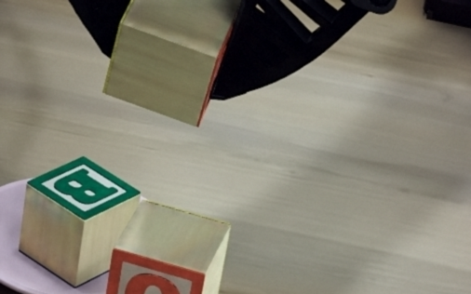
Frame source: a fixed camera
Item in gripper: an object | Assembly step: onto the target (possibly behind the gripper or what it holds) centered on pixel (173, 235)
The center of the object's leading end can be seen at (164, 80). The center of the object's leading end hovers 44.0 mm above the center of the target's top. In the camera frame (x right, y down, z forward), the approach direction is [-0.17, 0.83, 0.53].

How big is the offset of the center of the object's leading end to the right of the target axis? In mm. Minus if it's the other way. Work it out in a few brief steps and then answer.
Leading end at (164, 80), target at (173, 235)
Gap along the axis ≈ 44.0 mm
Pushed straight on, it lands at (144, 201)
Its miss has a component of 33.2 px left
Scale that way ≈ 3.28 px/mm
Offset = 33.2 / 3.28 = 10.1 mm
Final answer: -10.1
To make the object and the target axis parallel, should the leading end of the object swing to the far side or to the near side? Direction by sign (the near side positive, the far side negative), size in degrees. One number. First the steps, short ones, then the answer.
Leading end at (164, 80)
20 mm back along its center line: (177, 31)
If it were straight, that would be at (173, 21)
The difference has a component of 7.5 px to the near side
At about 1.64 px/mm, that's 7.5 / 1.64 = 4.6 mm
Its upper end leans asin(4.6 / 20) = 13° that way, so its leading end points to the far side
Final answer: 13
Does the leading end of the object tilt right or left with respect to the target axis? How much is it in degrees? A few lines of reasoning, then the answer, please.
Leading end at (164, 80)
20 mm back along its center line: (177, 31)
If it were straight, that would be at (173, 21)
The difference has a component of 5.7 px right
At about 3.43 px/mm, that's 5.7 / 3.43 = 1.7 mm
Its upper end leans asin(1.7 / 20) = 5° that way, so its leading end points left
Final answer: left, 5°
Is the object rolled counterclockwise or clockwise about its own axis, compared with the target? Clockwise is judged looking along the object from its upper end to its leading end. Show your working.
Across its leading end, its midline runs from (117, 62) to (211, 97)
Matched to the target, that would run from (117, 61) to (211, 98)
So it's rolled about 2° counterclockwise
Final answer: counterclockwise
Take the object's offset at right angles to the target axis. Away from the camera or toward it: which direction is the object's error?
Away from the camera.
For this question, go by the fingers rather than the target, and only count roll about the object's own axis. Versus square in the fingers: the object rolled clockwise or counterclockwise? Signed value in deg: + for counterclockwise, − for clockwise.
2
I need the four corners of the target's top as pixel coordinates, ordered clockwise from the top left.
(141, 198), (232, 223), (205, 275), (111, 248)
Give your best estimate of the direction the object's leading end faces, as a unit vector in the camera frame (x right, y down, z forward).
[-0.24, 0.67, 0.70]
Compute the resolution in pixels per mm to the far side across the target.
1.8
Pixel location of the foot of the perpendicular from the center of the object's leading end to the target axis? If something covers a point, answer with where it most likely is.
(193, 112)
